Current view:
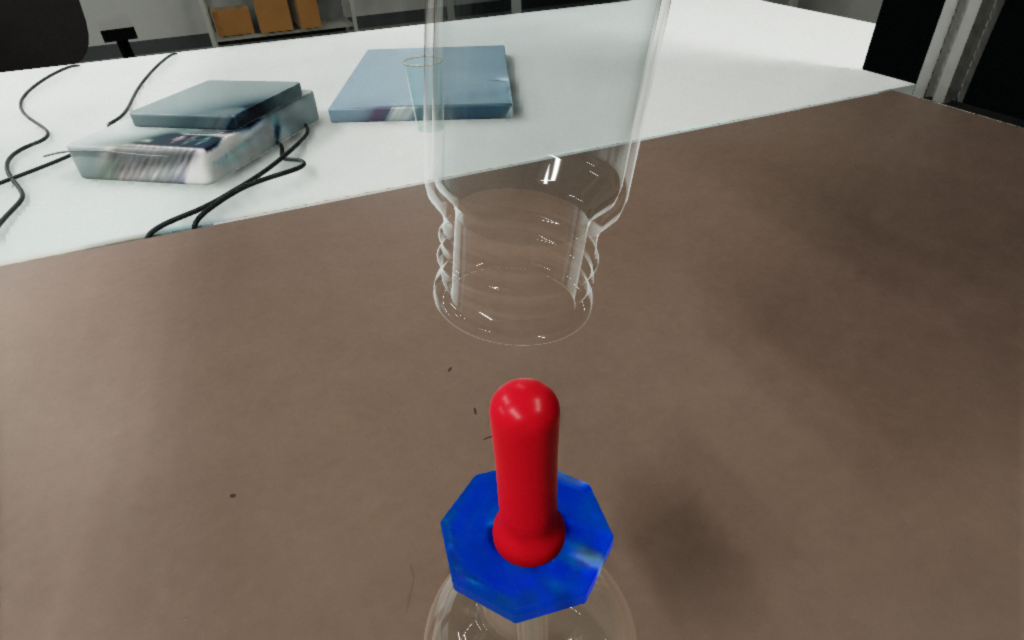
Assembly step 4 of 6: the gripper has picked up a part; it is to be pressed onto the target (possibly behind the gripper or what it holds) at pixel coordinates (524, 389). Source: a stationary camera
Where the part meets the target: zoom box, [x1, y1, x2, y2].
[340, 40, 800, 500]
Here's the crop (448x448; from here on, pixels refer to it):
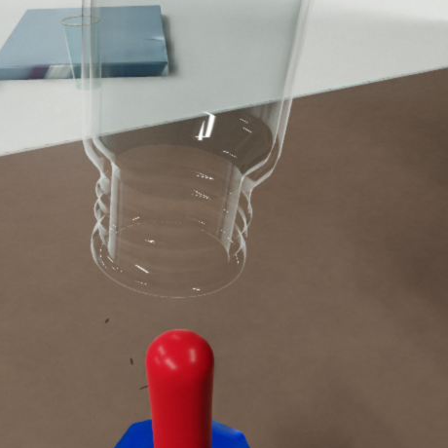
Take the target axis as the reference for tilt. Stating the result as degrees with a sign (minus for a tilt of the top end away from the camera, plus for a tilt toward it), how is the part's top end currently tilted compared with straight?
-2°
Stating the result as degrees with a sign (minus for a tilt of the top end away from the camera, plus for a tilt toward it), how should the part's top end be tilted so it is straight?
+2°
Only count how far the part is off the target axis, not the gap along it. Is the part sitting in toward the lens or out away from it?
in
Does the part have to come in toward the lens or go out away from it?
out
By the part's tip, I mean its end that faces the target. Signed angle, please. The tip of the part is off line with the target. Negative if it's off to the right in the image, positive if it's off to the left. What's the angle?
8°
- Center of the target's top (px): (179,340)
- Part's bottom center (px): (167,254)
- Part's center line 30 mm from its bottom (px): (191,51)
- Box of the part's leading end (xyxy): [91, 216, 243, 301]
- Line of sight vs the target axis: 47°
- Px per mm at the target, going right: 5.6
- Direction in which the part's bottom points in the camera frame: [-0.09, 0.82, 0.57]
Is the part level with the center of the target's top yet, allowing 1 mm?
No
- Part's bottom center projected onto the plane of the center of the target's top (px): (172,354)
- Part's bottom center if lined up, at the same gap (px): (175,241)
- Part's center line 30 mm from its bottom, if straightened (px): (158,52)
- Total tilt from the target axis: 8°
